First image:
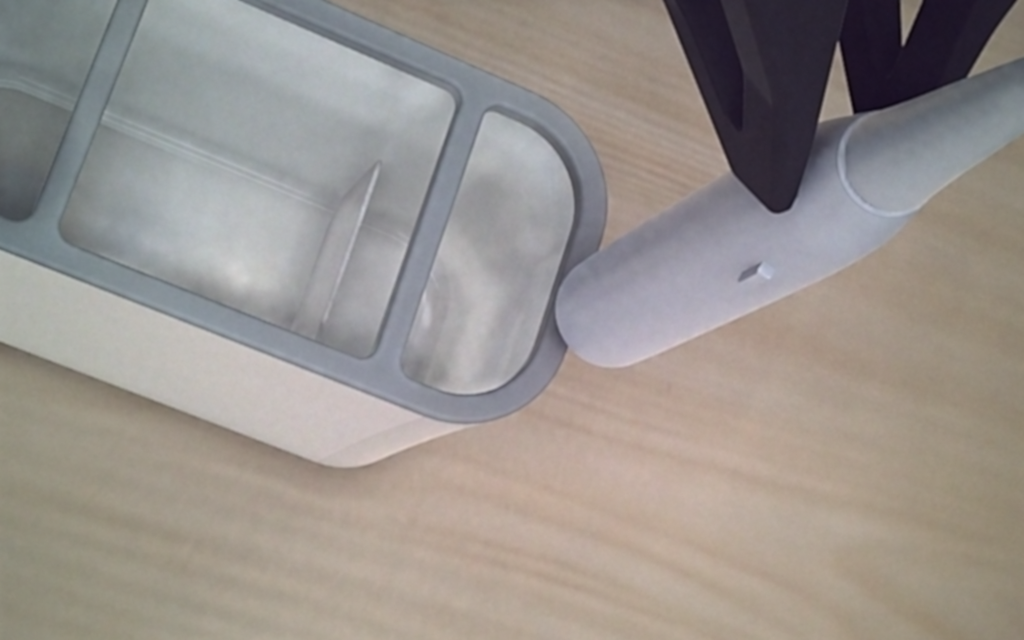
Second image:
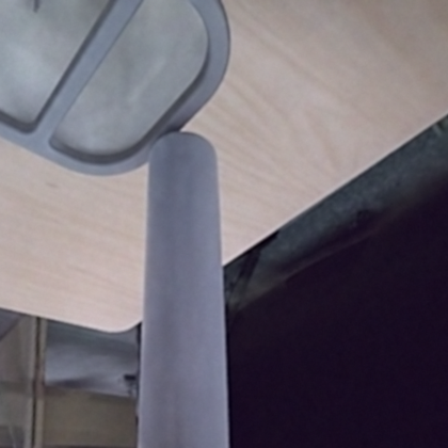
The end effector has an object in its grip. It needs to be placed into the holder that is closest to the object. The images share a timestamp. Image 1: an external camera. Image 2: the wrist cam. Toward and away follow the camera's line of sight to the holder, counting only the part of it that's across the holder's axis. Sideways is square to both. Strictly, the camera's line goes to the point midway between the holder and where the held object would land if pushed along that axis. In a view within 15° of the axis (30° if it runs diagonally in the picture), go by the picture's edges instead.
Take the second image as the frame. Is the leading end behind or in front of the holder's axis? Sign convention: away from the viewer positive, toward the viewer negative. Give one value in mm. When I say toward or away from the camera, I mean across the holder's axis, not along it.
19.8

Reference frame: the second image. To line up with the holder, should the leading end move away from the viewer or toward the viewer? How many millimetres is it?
Toward, 19.8 mm

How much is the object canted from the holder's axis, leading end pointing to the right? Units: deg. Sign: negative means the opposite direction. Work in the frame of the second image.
4.9

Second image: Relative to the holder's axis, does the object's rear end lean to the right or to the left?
Left
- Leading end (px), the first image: (607, 312)
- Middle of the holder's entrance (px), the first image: (503, 257)
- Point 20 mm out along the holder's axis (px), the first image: (534, 237)
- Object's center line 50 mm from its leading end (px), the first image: (683, 273)
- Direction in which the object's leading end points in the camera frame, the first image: [-0.25, 0.15, 0.96]
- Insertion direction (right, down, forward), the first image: [-0.33, 0.18, 0.93]
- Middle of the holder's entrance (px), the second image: (132, 101)
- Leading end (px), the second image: (183, 157)
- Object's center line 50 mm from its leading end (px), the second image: (183, 278)
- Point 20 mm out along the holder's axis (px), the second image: (135, 147)
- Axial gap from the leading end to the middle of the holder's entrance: 5.4 mm
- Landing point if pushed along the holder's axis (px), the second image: (181, 146)
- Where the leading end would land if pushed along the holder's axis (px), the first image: (598, 317)
